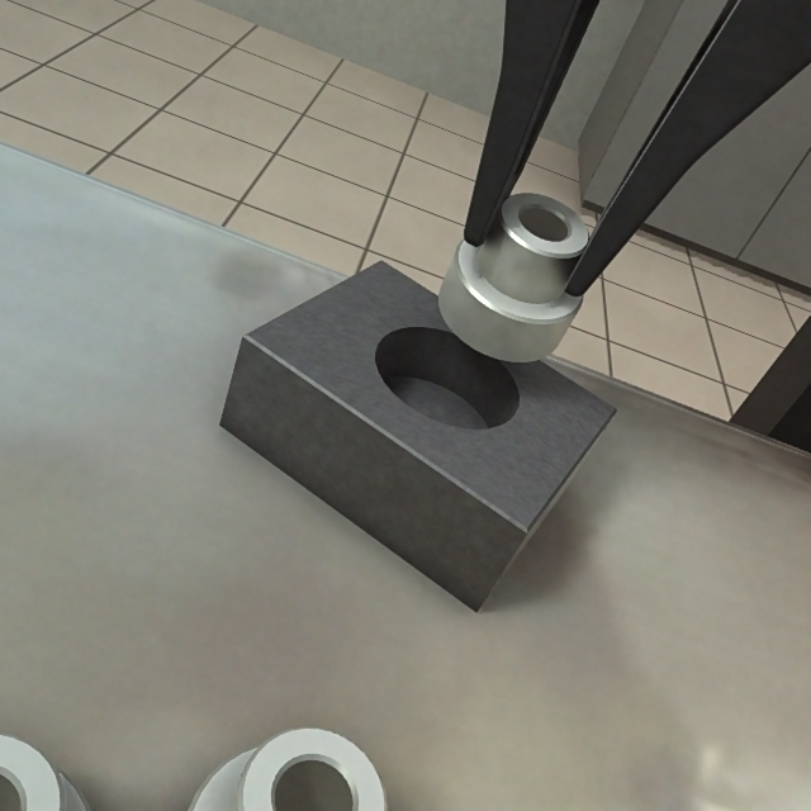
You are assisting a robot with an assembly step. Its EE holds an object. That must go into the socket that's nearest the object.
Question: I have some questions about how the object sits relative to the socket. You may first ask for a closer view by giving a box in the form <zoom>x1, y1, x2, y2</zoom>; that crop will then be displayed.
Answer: <zoom>240, 100, 650, 510</zoom>
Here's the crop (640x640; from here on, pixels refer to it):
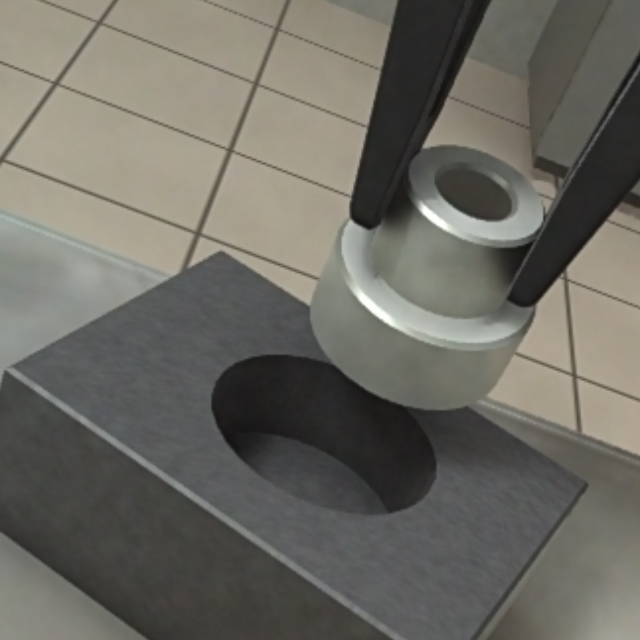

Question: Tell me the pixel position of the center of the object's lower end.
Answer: (407,332)

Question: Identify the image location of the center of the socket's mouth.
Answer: (325,430)

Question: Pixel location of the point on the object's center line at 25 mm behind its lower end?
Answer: (473,197)

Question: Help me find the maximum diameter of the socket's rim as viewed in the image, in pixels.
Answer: 240 px

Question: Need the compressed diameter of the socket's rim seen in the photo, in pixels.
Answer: 135 px

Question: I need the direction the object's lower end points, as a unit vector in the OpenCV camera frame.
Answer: [-0.26, 0.62, 0.74]

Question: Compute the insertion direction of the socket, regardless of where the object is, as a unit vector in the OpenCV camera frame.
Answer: [-0.32, 0.73, 0.61]

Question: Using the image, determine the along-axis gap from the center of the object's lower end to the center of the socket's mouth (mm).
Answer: 12.6 mm

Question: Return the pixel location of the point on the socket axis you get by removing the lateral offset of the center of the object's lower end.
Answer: (358,360)

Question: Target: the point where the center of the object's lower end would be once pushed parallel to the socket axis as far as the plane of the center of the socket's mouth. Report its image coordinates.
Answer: (374,400)

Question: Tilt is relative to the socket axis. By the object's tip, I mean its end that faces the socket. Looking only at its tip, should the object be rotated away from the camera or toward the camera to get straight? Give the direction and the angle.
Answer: Toward the camera, 10°

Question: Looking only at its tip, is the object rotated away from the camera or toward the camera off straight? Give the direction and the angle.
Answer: Away from the camera, 10°

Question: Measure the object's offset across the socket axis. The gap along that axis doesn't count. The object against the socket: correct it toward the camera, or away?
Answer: toward the camera

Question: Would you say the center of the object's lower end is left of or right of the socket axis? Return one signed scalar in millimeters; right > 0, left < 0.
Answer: 4.6
